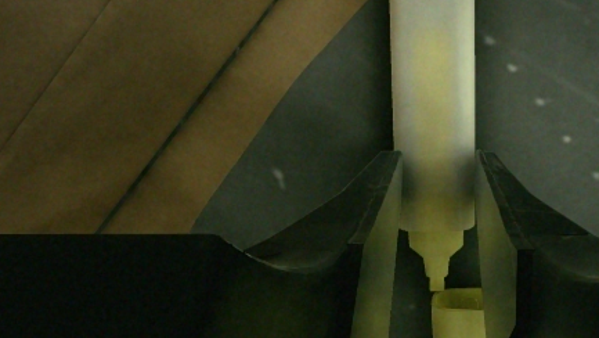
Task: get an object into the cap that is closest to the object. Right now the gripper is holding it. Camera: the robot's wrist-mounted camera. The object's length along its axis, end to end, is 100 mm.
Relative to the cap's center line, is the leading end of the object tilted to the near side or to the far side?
Far side
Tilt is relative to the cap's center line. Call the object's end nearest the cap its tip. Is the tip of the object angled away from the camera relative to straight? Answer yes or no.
yes
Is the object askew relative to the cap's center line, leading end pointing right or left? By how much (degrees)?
Left, 1°
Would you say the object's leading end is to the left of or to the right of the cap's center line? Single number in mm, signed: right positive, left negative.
-10.1
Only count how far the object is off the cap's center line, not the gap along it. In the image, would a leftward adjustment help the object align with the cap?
No
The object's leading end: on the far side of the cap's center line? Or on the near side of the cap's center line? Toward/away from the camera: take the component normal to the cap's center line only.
Far side
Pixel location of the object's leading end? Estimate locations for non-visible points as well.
(437, 290)
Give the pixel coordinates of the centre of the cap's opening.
(469, 298)
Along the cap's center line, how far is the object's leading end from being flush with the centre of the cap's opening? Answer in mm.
2.2 mm
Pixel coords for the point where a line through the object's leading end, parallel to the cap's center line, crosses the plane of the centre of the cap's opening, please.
(437, 296)
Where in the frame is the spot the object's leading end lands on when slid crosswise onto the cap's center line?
(469, 292)
